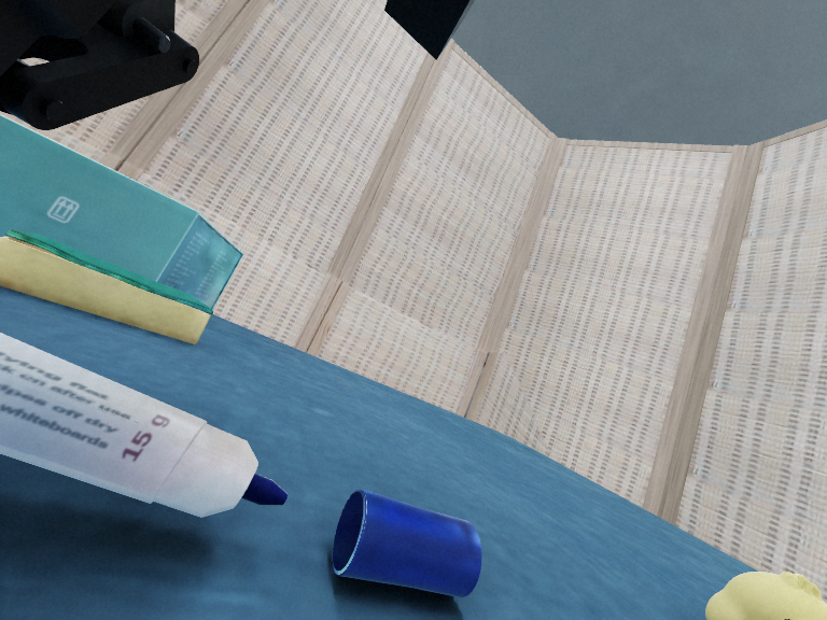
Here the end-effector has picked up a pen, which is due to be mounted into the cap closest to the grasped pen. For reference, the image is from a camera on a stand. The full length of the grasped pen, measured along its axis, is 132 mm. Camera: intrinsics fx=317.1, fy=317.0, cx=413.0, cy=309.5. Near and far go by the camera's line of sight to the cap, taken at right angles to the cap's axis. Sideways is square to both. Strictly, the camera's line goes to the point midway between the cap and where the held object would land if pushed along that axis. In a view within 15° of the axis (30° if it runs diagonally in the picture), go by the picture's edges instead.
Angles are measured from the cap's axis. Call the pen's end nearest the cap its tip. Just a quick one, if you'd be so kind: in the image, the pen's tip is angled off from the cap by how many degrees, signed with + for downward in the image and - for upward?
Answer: +5.2°
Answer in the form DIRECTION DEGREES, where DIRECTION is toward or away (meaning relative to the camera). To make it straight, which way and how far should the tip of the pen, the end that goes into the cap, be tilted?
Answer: toward 3.0
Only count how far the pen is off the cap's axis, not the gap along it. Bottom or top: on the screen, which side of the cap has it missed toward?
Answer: top
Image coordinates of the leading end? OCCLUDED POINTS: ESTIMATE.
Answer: x=285, y=499
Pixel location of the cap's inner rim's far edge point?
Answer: x=337, y=525
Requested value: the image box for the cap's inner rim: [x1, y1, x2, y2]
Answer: [332, 491, 363, 570]
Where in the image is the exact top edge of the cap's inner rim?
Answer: x=357, y=491
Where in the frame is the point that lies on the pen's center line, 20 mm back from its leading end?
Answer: x=181, y=459
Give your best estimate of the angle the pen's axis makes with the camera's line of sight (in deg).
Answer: 76.7
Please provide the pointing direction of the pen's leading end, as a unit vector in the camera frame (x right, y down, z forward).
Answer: [0.80, 0.53, 0.29]
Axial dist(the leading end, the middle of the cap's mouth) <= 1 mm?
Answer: no
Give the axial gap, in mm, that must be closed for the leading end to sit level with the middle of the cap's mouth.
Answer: 14.7 mm
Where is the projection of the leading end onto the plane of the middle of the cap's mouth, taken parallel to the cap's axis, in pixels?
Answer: x=352, y=517
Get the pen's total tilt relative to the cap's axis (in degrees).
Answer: 6.0
